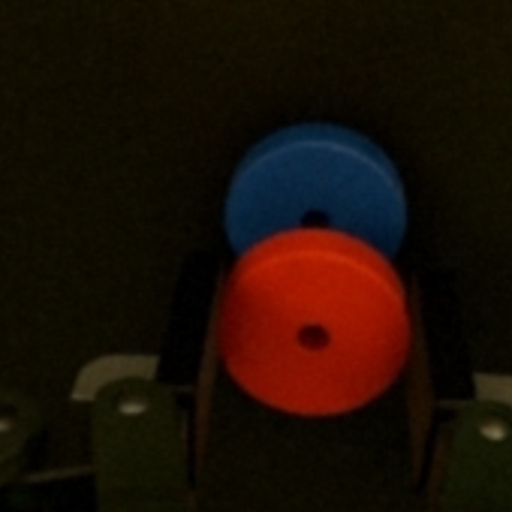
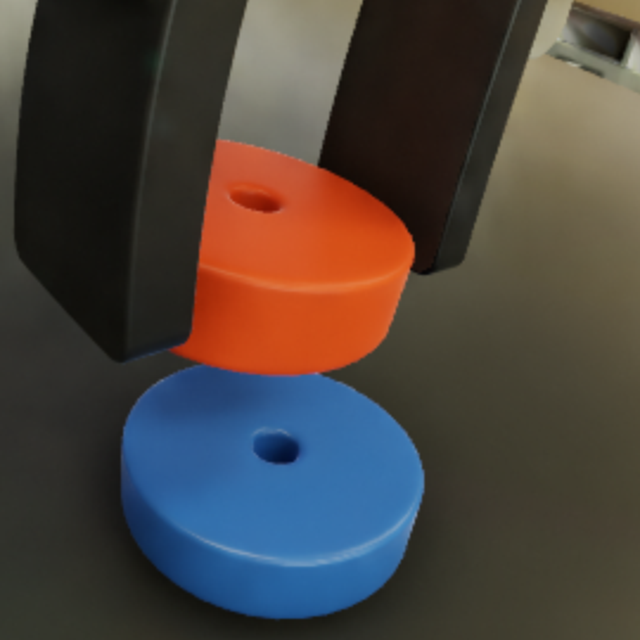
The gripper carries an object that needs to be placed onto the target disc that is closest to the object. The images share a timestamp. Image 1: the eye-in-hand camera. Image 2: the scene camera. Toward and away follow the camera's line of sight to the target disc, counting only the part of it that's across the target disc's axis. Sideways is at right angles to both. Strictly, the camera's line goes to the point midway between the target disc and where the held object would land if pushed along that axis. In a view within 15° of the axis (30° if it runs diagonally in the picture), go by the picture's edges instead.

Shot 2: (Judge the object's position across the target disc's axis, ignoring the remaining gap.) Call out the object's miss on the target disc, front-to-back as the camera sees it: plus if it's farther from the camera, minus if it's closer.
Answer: +6.3 mm
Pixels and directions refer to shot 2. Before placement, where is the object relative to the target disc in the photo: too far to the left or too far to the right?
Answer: It's too far to the left.
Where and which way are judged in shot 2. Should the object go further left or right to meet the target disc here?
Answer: right
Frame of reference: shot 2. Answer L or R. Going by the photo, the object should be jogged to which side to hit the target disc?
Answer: R
